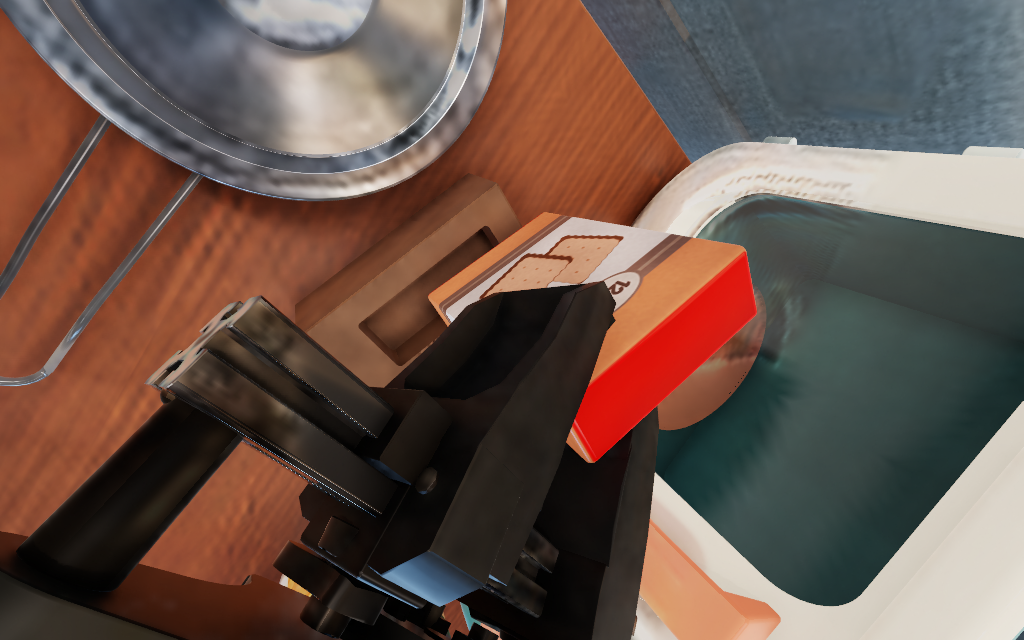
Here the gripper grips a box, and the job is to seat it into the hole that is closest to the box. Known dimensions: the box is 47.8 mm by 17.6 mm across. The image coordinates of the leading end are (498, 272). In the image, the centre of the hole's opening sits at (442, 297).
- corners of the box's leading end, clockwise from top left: (425, 294), (543, 210), (563, 254), (454, 336)
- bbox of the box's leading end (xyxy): [425, 210, 563, 336]
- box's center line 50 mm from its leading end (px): (594, 318)
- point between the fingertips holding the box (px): (578, 346)
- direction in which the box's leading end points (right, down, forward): [-0.46, -0.30, 0.83]
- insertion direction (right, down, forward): [-0.42, -0.40, 0.81]
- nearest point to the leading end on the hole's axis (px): (446, 302)
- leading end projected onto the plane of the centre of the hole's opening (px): (493, 269)
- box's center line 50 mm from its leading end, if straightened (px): (584, 339)
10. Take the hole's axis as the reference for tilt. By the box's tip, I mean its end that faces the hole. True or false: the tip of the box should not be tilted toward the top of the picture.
False
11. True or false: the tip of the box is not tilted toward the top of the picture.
True
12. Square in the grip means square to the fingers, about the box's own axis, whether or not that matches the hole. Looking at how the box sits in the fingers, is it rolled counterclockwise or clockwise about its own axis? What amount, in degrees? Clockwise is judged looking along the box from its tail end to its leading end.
clockwise, 6.2°
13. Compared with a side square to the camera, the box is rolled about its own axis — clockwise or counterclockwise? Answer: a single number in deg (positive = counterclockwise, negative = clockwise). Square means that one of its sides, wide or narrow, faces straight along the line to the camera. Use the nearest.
-31.7
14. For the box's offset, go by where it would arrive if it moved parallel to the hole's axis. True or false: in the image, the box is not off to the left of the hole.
True
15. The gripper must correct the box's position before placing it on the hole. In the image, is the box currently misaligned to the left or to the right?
To the right
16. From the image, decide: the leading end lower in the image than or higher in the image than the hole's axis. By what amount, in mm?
higher, 7.1 mm
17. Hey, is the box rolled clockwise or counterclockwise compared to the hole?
clockwise
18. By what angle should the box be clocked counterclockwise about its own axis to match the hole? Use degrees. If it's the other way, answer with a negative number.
+5.1
